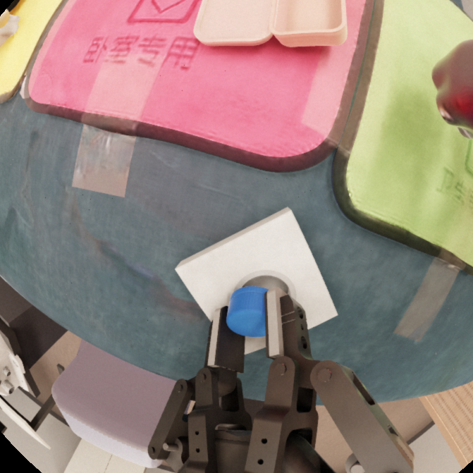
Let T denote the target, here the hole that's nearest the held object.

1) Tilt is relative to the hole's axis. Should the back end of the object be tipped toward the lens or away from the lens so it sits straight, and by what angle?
Toward the lens, 21°
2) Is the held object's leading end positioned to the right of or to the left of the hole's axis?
Left
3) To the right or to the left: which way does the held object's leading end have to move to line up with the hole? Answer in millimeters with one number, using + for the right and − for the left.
+6.0
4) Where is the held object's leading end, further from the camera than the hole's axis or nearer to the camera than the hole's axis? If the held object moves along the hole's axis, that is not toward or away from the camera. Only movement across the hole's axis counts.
Nearer
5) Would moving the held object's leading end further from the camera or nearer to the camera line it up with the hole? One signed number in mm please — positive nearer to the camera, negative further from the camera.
-2.8
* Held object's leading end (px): (255, 301)
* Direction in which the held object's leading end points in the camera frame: [0.11, -0.54, 0.83]
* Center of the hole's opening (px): (264, 298)
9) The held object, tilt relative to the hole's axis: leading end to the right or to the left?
Right
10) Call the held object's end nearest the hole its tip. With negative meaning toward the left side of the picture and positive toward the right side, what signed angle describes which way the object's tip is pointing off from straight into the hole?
+8°
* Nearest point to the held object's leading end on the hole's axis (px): (265, 304)
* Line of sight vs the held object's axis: 53°
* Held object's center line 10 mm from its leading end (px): (253, 315)
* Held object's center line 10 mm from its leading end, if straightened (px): (255, 311)
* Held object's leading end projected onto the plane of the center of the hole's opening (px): (255, 295)
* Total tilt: 22°
